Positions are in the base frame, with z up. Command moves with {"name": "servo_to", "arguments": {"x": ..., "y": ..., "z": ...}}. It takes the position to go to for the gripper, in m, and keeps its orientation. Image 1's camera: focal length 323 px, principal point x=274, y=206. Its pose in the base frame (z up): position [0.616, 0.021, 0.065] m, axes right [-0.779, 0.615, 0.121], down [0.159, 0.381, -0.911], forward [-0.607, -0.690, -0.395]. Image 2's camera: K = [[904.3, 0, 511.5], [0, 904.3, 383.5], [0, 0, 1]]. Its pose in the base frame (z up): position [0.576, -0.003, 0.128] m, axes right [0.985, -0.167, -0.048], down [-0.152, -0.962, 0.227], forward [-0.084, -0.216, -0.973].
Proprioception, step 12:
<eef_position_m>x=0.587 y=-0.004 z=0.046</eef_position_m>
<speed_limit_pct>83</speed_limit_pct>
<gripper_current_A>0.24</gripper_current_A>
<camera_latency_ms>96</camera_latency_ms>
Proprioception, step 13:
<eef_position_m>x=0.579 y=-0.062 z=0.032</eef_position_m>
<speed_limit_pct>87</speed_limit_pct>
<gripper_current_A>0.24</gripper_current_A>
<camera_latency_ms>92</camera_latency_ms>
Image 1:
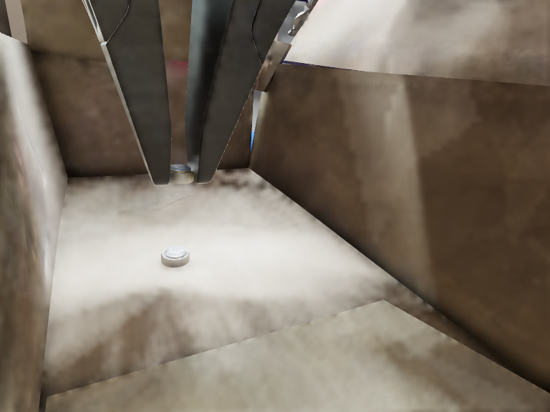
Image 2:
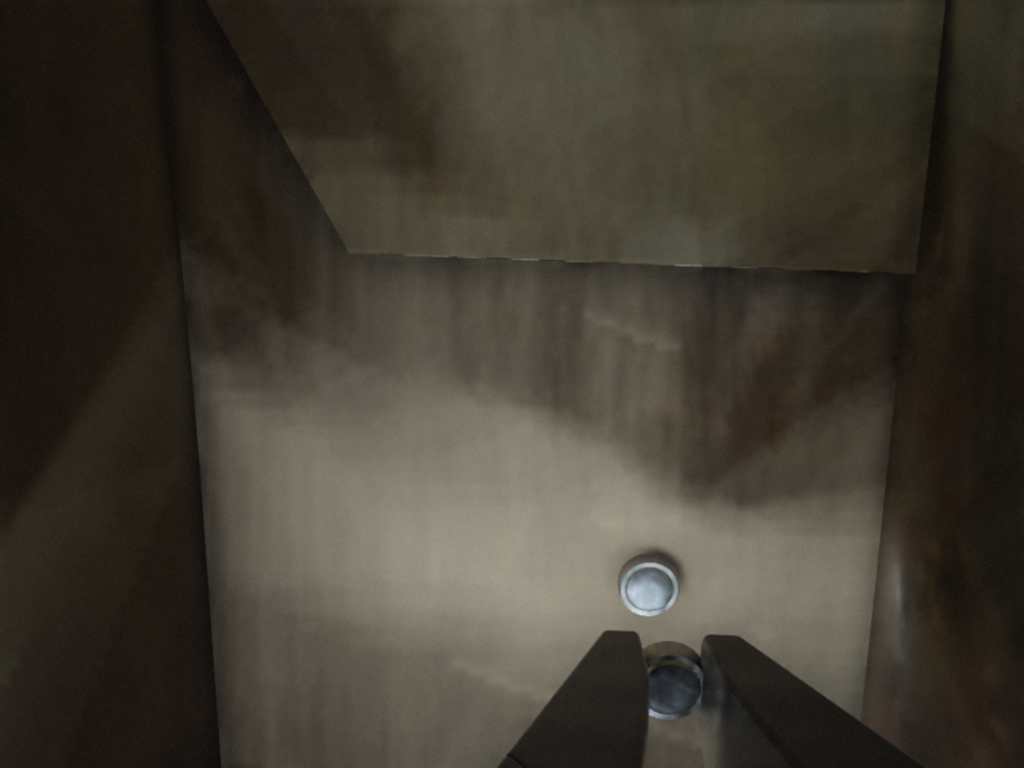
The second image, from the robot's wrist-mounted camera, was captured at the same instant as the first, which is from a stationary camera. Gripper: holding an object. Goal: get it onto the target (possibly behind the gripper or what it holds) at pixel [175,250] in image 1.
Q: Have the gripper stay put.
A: {"name": "servo_to", "arguments": {"x": 0.579, "y": -0.062, "z": 0.032}}
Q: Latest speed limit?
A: 87%
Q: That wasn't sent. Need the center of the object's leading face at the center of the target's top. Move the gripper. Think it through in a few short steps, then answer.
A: Now at x=0.579 y=-0.062 z=0.032
Move by x=0.000 y=-0.002 z=-0.025
x: 0.579 + 0.000 = 0.579
y: -0.062 - 0.002 = -0.064
z: 0.032 - 0.025 = 0.007
Final answer: {"name": "servo_to", "arguments": {"x": 0.579, "y": -0.064, "z": 0.007}}
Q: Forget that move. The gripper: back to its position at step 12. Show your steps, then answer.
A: Now at x=0.579 y=-0.062 z=0.032
Move by x=0.008 y=0.058 z=0.014
x: 0.579 + 0.008 = 0.587
y: -0.062 + 0.058 = -0.004
z: 0.032 + 0.014 = 0.046
Final answer: {"name": "servo_to", "arguments": {"x": 0.587, "y": -0.004, "z": 0.046}}
